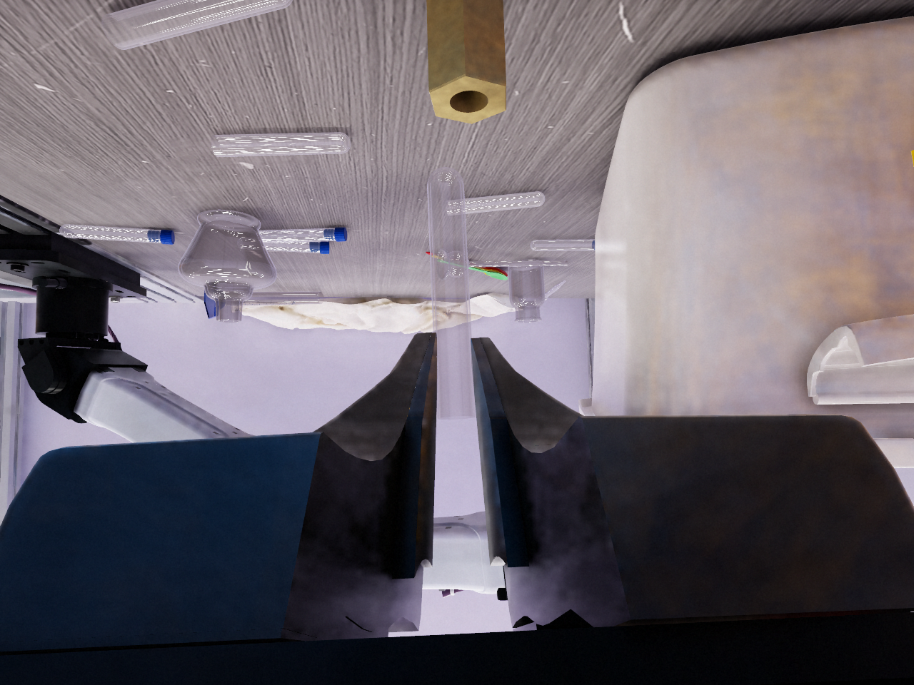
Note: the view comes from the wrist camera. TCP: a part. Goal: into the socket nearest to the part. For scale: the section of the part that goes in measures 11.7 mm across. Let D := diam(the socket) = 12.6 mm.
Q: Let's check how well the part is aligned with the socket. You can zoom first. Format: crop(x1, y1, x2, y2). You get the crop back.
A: crop(280, 30, 600, 350)
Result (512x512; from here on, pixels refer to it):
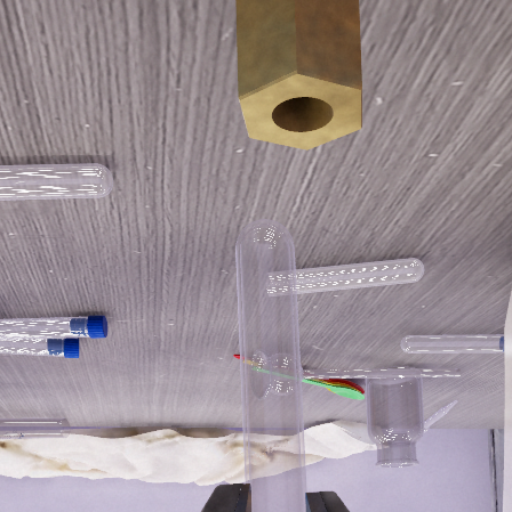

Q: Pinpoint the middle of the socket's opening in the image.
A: [302, 115]

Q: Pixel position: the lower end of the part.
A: [263, 221]

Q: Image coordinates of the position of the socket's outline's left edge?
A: [271, 116]

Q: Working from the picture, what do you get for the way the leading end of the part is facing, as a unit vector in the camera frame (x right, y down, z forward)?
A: [-0.05, -1.00, 0.07]

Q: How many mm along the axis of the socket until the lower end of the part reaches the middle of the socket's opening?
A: 24 mm

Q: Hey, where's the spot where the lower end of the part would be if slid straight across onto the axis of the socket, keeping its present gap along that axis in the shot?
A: [306, 228]

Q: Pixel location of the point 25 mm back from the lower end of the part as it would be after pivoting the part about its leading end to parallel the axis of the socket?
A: [267, 345]

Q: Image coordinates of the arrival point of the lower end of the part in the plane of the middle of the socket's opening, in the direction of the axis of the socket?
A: [260, 105]

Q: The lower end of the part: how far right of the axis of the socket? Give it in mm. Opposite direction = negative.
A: -8

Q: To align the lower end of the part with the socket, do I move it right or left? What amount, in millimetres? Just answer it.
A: 8 mm right

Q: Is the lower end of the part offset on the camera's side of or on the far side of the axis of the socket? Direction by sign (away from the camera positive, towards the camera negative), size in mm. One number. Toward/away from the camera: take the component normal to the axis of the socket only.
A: -4

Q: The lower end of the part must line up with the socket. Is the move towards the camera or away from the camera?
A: Away
